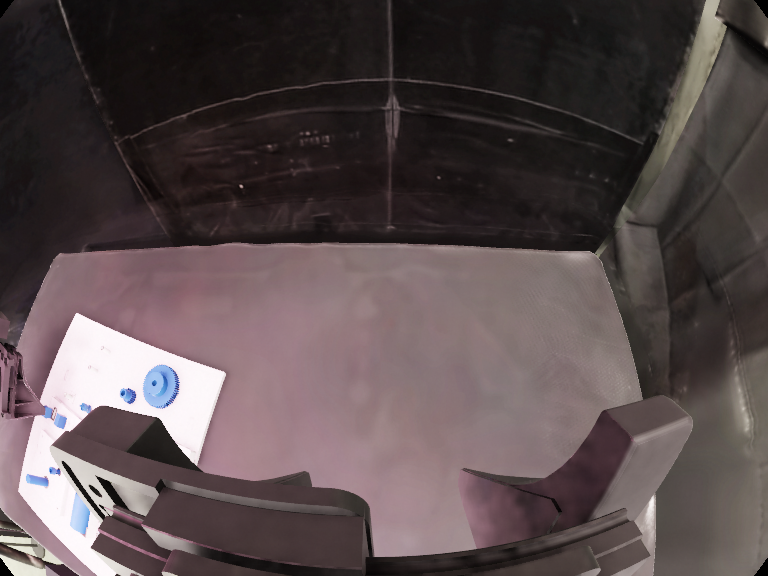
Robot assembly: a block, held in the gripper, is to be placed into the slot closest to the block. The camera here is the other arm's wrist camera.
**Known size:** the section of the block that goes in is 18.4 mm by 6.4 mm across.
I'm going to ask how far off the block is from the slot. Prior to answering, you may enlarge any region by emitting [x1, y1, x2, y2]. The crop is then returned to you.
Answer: [0, 380, 100, 480]
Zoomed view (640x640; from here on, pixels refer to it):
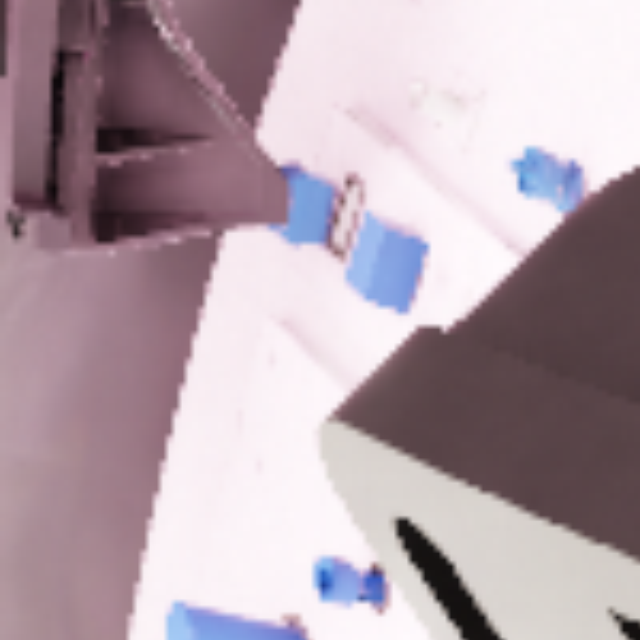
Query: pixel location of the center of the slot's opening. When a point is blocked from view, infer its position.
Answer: (346, 216)
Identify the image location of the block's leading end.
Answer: (327, 211)
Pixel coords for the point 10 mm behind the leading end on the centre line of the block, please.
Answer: (299, 205)
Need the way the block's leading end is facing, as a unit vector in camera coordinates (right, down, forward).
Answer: [0.04, 0.41, 0.91]
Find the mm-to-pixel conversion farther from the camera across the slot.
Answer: 1.9
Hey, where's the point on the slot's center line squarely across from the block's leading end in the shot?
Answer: (337, 213)
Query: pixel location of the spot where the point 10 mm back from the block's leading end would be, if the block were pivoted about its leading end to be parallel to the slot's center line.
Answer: (301, 201)
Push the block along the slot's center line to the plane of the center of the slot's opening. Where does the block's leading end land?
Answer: (336, 215)
